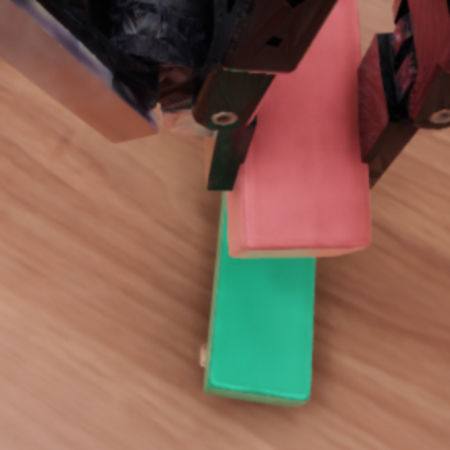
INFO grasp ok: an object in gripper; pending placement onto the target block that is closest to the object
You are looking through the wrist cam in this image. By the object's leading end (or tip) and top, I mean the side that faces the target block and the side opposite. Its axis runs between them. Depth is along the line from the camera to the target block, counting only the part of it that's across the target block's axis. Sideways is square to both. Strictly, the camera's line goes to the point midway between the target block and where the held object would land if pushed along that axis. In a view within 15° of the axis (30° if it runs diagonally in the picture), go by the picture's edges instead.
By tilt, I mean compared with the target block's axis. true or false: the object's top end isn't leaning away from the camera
true
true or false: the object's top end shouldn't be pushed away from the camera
false
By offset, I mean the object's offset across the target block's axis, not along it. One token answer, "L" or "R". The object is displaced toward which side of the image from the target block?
L
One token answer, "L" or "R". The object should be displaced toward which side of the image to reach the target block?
R
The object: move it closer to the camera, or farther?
Closer
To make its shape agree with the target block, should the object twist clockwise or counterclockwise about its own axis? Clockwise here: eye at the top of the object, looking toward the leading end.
clockwise
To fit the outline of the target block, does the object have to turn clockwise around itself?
yes
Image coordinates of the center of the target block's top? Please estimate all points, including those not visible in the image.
[269, 242]
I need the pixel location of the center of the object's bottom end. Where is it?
[277, 146]
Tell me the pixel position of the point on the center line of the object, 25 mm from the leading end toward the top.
[297, 121]
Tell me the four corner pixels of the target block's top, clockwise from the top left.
[234, 110], [321, 121], [312, 402], [207, 387]
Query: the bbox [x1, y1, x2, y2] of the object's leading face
[221, 38, 337, 259]
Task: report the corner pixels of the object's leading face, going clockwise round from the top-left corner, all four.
[221, 40], [326, 38], [337, 257], [227, 259]
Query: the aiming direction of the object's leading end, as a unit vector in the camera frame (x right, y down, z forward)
[0.02, 0.13, 0.99]
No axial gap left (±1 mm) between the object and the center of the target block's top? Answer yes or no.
no
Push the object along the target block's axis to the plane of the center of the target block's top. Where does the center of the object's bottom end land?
[258, 196]
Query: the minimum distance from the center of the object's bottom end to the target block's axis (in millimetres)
15.7 mm
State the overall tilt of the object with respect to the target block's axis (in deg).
17°
